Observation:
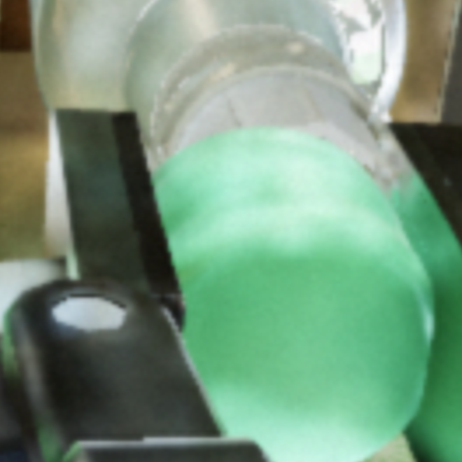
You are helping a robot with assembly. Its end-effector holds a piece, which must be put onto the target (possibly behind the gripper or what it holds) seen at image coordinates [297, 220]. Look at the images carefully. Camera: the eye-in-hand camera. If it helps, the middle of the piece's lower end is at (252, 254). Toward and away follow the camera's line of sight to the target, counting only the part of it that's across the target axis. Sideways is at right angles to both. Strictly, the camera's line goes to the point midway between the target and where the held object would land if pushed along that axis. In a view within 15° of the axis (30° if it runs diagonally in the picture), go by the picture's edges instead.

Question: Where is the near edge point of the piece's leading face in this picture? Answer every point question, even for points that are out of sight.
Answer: (204, 136)
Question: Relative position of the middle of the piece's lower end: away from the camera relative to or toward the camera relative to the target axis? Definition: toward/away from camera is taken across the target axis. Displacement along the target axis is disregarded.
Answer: toward
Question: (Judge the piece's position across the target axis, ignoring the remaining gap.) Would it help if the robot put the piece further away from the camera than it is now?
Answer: Yes
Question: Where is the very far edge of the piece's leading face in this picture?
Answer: (297, 366)
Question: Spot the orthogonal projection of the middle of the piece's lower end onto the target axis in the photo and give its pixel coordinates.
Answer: (319, 270)
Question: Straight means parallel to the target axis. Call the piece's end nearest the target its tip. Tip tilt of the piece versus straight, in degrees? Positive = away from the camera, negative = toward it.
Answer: -6°
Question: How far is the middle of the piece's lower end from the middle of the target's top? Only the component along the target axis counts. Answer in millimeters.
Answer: 13 mm
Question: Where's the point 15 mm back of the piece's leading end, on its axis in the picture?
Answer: (282, 337)
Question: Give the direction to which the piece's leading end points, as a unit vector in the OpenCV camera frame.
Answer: [-0.02, -0.42, 0.91]
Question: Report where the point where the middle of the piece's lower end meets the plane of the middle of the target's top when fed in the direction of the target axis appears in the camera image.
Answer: (234, 206)
